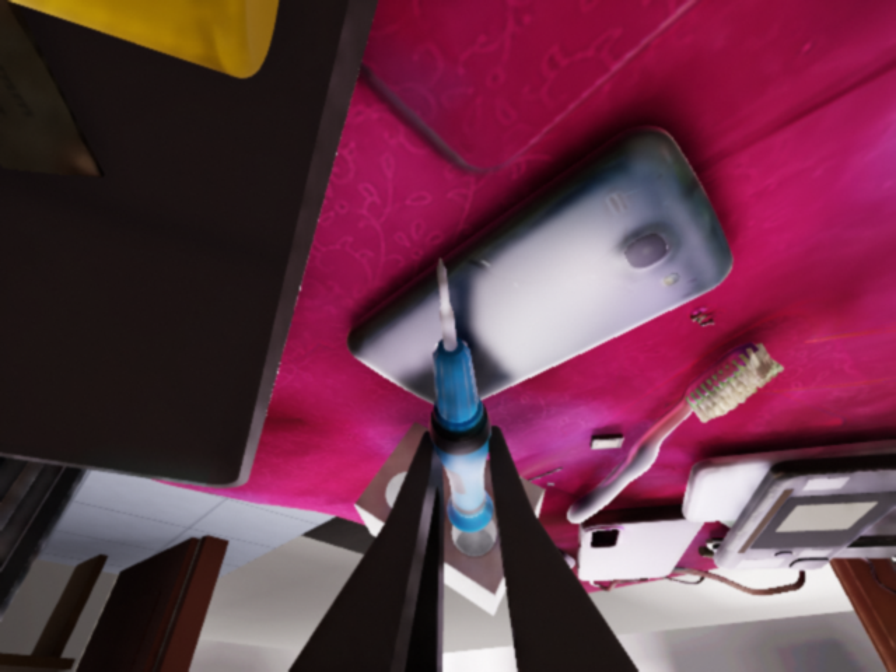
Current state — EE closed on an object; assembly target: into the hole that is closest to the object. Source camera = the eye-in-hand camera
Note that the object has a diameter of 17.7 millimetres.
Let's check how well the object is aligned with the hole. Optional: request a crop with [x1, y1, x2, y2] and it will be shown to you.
[380, 430, 550, 600]
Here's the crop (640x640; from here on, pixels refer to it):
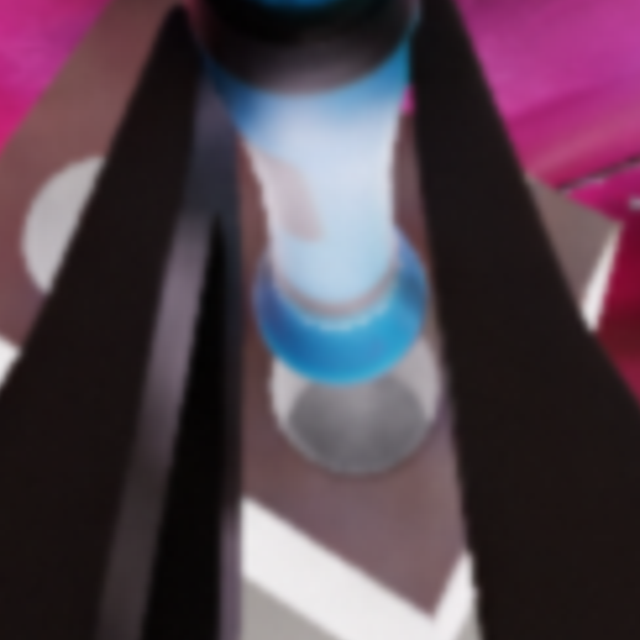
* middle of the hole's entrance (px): (354, 383)
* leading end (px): (340, 297)
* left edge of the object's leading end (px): (253, 302)
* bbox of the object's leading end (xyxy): [253, 212, 427, 388]
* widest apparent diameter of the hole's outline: 175 px
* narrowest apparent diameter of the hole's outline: 166 px
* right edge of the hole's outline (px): (437, 380)
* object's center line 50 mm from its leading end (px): (313, 69)
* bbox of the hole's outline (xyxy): [271, 299, 438, 473]
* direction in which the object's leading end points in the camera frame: [0.08, 0.66, 0.75]
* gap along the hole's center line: 20.6 mm
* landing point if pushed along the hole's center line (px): (344, 365)

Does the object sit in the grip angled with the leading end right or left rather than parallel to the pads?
left

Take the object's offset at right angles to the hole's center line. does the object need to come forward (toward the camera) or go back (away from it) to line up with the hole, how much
forward, 2.0 mm

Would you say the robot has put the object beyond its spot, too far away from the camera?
Yes

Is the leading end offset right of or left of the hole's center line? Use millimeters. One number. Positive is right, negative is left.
-1.0

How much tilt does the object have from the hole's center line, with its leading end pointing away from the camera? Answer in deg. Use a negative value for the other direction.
0
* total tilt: 1°
